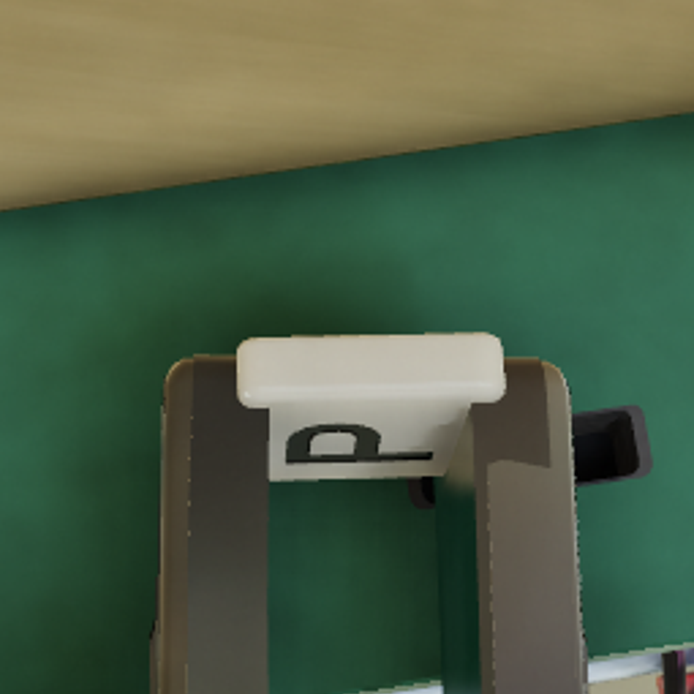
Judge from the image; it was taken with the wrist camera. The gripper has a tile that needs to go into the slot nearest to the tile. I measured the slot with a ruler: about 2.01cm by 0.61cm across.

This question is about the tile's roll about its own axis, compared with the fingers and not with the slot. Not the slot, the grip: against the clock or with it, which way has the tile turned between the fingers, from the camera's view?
against
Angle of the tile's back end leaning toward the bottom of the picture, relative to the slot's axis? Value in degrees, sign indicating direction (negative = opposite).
-10
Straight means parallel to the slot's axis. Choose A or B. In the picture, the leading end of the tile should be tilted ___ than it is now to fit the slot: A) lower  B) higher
B
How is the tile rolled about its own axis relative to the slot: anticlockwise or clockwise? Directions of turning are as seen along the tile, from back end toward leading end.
Clockwise
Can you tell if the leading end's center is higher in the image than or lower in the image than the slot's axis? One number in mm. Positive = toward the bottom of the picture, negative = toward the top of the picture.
+3
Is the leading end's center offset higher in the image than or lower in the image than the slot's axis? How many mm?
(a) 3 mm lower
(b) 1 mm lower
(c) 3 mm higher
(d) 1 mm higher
a
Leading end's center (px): [353, 453]
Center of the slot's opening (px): [527, 457]
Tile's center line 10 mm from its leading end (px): [363, 408]
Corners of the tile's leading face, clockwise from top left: [234, 428], [468, 422], [472, 478], [235, 485]
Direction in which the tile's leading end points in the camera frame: [-0.06, 0.36, 0.93]
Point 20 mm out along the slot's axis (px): [555, 417]
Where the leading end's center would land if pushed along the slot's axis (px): [349, 491]
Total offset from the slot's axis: 17 mm
